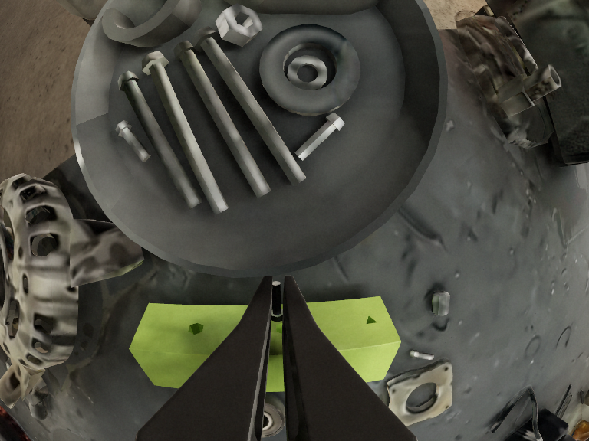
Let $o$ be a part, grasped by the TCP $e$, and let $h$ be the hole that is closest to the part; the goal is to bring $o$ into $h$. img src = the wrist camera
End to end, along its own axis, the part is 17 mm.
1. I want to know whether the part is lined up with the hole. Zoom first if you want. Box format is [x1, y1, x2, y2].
[220, 260, 320, 360]
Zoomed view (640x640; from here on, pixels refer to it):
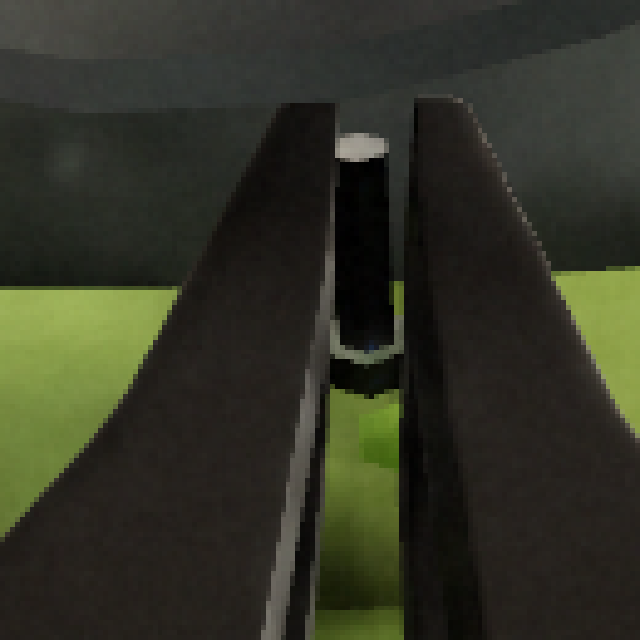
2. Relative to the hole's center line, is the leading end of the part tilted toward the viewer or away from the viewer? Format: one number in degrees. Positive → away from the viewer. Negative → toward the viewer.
-13
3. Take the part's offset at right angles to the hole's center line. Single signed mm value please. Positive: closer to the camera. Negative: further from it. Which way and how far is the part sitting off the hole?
2.4
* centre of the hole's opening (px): [408, 437]
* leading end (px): [368, 374]
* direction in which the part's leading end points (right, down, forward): [0.02, 0.97, 0.24]
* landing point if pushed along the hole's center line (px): [374, 466]
